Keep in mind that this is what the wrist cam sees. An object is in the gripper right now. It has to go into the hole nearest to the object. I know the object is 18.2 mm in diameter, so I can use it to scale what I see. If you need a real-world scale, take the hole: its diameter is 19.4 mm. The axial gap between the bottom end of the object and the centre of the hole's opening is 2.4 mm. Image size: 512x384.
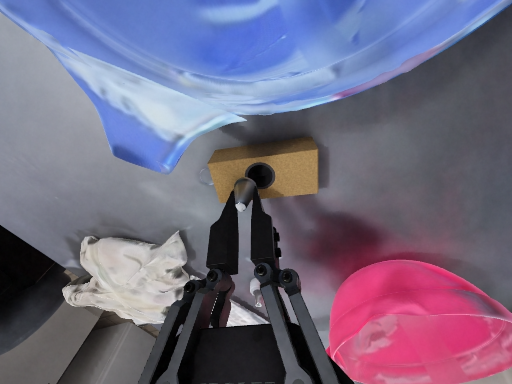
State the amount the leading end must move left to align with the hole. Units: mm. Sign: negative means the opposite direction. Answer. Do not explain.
-10.0
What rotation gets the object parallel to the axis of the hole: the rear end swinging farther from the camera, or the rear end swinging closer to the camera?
farther
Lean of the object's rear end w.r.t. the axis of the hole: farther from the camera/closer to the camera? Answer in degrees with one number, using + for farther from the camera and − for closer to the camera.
-5
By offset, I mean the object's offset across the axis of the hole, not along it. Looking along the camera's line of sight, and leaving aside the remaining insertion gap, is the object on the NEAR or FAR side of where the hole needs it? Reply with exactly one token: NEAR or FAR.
FAR
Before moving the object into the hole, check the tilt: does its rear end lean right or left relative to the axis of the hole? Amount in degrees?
left, 1 degree
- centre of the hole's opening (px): [260, 176]
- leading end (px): [245, 187]
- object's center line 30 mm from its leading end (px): [240, 208]
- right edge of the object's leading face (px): [256, 189]
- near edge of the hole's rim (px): [261, 165]
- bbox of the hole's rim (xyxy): [247, 164, 272, 187]
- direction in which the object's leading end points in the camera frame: [0.07, -0.47, 0.88]
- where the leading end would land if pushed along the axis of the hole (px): [245, 186]
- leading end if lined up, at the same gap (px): [259, 177]
